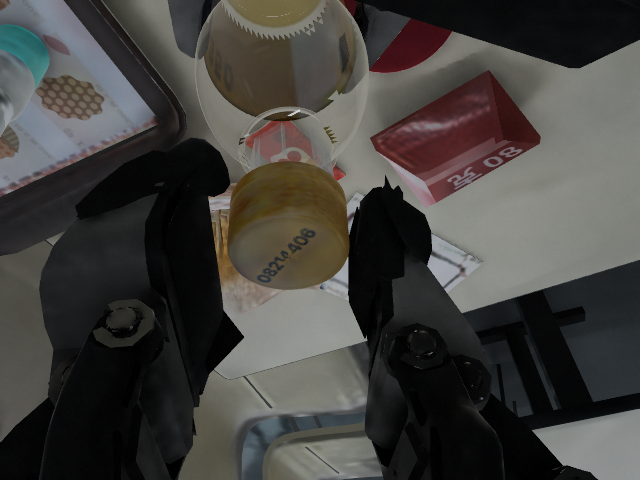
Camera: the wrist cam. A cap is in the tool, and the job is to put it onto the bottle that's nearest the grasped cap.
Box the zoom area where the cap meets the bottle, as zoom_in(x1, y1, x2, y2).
zoom_in(200, 50, 400, 250)
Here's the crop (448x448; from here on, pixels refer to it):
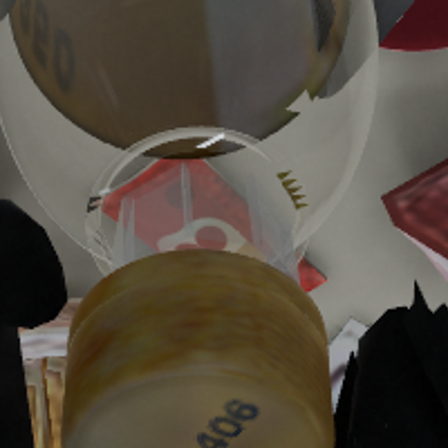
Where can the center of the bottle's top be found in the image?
[206, 303]
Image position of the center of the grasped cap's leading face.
[198, 346]
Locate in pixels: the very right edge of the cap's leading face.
[326, 342]
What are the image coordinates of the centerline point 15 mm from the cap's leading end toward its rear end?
[199, 446]
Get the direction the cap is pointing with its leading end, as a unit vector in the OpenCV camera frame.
[-0.04, -0.74, 0.67]
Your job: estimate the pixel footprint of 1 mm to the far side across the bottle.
6.2
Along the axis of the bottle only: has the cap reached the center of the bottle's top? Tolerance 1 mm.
No
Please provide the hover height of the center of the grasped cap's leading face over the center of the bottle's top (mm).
13.6 mm
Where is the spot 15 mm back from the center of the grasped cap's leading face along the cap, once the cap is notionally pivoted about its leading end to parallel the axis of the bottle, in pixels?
[204, 443]
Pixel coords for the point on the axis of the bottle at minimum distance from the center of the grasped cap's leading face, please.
[211, 378]
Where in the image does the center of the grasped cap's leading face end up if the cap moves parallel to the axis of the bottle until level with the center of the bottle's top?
[194, 271]
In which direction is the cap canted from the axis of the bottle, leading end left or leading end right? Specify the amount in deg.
Right, 2°
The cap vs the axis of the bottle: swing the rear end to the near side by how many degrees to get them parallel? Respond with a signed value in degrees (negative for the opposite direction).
2
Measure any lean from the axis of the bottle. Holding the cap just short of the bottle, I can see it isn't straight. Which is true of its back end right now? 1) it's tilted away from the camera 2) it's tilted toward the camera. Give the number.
1
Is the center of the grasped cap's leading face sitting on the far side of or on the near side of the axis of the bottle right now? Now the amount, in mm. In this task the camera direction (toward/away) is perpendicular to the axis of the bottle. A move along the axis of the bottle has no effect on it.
Near side, 5.2 mm
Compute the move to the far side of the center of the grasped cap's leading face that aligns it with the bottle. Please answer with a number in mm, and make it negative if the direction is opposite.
5.2
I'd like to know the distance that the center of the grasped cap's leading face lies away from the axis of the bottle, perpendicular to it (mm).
5.3 mm
